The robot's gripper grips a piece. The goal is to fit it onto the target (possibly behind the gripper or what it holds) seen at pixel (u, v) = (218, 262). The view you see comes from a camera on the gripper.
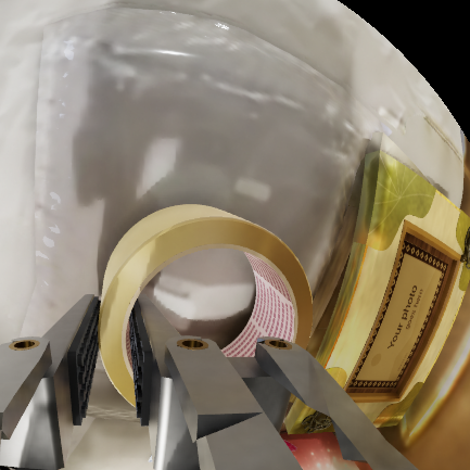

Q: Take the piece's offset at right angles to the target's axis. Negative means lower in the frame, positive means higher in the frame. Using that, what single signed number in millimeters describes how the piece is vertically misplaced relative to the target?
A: -19.5 mm

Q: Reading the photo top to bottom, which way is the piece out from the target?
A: Toward the bottom

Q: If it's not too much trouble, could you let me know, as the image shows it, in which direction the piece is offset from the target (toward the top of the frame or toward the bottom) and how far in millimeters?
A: Toward the bottom of the frame, 19.5 mm

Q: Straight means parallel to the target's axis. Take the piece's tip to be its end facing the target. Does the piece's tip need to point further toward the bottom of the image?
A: No

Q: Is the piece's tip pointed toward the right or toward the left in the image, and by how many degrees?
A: Toward the right, 3.4°

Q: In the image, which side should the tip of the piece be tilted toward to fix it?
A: Left

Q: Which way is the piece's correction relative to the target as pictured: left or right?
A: Right

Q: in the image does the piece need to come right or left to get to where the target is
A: right

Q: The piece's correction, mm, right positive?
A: 13.8 mm
